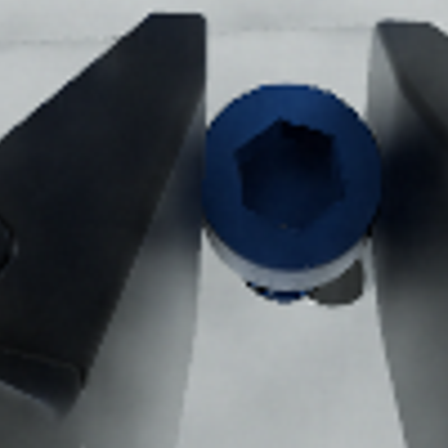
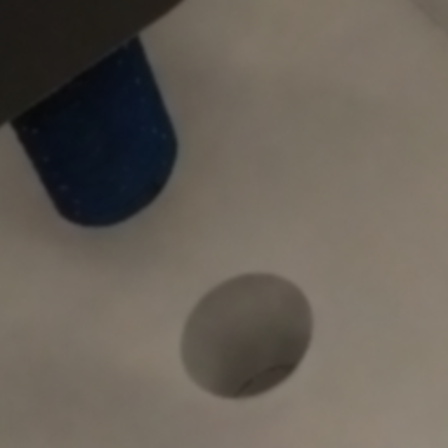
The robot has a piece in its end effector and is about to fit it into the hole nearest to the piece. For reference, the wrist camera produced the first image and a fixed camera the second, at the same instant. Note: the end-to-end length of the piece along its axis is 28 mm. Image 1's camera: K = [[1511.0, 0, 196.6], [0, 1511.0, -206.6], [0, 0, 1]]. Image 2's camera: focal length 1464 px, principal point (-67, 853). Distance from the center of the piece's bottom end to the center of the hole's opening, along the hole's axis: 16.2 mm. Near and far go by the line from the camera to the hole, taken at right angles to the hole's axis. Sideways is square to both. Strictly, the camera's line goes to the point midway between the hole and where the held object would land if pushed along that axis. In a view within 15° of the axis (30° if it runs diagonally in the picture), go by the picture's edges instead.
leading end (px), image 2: (112, 166)
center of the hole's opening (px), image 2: (244, 334)
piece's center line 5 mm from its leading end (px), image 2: (87, 112)
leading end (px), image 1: (282, 252)

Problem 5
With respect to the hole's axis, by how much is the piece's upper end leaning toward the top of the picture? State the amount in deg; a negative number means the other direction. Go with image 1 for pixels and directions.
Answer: 2

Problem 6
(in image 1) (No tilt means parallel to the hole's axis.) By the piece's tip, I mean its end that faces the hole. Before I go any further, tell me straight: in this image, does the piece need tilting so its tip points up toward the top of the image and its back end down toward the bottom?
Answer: Yes
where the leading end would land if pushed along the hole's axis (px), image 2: (181, 300)

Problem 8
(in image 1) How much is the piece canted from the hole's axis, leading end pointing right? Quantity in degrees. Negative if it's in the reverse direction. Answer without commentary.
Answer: 1

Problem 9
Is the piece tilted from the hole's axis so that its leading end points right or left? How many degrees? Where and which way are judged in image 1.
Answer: right, 1°
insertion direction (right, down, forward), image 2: [0.41, 0.16, 0.90]
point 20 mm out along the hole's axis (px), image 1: (348, 219)
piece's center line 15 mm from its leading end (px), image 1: (285, 214)
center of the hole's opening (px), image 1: (331, 256)
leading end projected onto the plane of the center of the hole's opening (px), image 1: (275, 278)

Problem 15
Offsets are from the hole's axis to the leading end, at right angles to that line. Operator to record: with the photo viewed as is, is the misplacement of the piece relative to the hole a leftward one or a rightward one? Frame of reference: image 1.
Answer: Leftward

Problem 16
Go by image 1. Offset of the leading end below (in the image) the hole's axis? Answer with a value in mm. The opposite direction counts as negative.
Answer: 2.0

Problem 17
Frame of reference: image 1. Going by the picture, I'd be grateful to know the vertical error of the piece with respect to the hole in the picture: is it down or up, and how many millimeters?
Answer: Down, 2.0 mm

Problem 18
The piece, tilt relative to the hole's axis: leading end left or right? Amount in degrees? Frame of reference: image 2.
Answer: left, 2°
